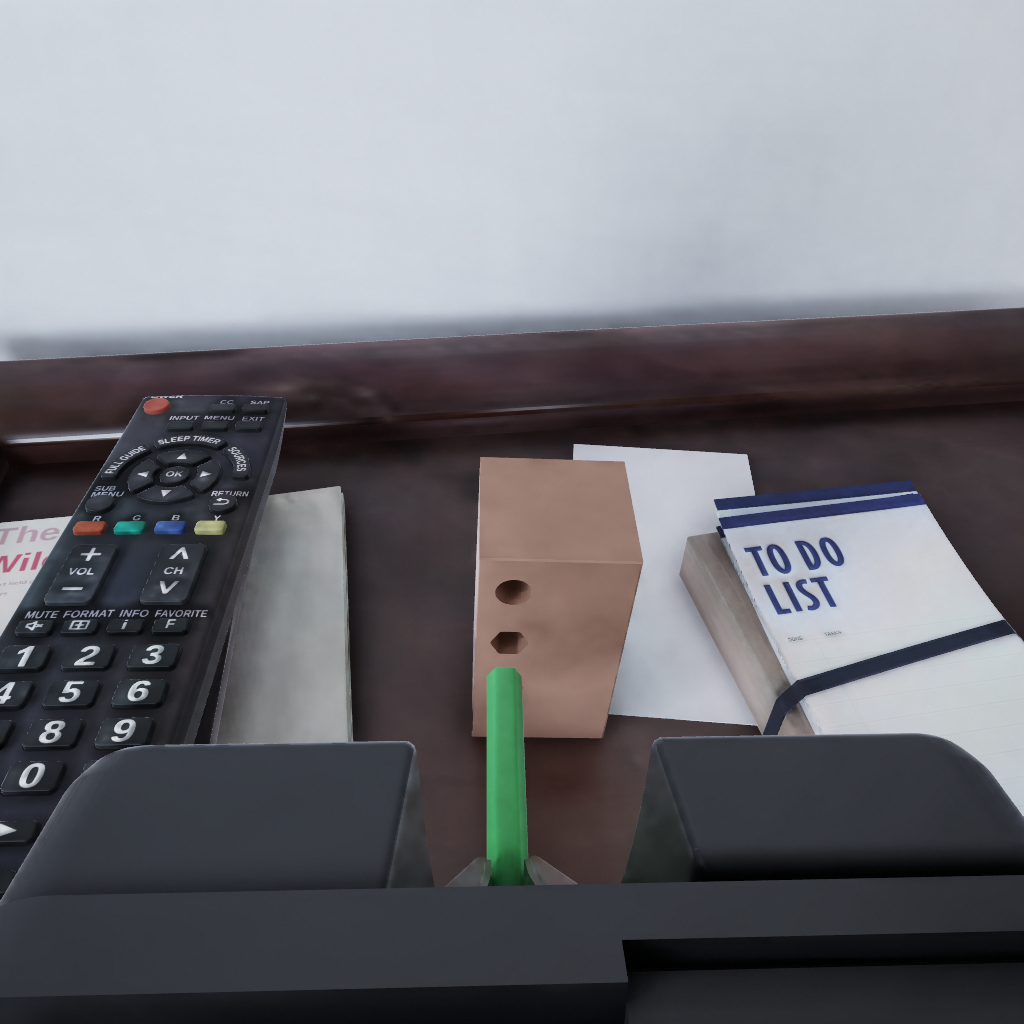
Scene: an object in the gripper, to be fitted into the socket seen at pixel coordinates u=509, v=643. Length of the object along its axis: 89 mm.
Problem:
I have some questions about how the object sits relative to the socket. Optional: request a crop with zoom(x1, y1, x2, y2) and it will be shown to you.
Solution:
zoom(330, 490, 630, 790)
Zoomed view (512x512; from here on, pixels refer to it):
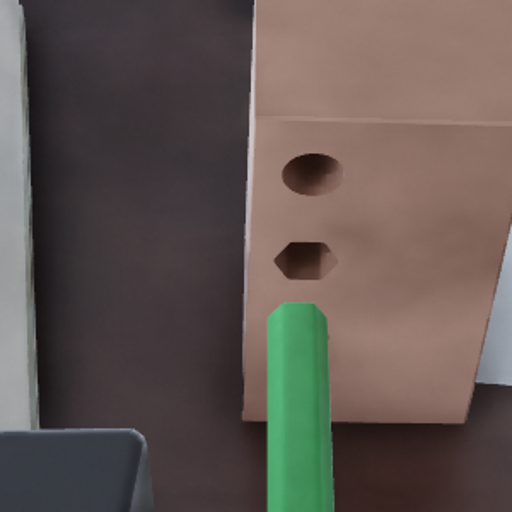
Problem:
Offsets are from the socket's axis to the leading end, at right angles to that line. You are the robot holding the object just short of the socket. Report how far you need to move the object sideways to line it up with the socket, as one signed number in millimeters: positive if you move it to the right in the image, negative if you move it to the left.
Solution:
+1.4 mm
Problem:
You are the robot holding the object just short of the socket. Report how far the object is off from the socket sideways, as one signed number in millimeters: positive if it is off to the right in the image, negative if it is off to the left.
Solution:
-1.4 mm
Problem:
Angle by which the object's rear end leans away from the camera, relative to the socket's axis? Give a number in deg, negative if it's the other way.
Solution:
1
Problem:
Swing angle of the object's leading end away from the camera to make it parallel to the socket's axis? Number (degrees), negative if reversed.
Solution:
1
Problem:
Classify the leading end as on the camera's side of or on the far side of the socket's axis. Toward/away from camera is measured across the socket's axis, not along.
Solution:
camera's side
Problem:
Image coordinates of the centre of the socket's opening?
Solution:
[306, 261]
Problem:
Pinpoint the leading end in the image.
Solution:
[297, 316]
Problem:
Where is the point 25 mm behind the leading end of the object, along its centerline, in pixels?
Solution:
[300, 492]
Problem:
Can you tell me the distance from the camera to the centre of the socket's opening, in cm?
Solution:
21.6 cm
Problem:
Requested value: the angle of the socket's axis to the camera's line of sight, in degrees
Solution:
51 degrees
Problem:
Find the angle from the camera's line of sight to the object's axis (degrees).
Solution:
55 degrees
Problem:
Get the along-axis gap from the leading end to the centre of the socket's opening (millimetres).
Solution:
21.1 mm
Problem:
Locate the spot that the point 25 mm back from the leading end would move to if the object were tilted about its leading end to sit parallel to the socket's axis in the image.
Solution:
[300, 490]
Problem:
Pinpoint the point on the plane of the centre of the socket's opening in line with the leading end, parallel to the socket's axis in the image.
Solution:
[295, 193]
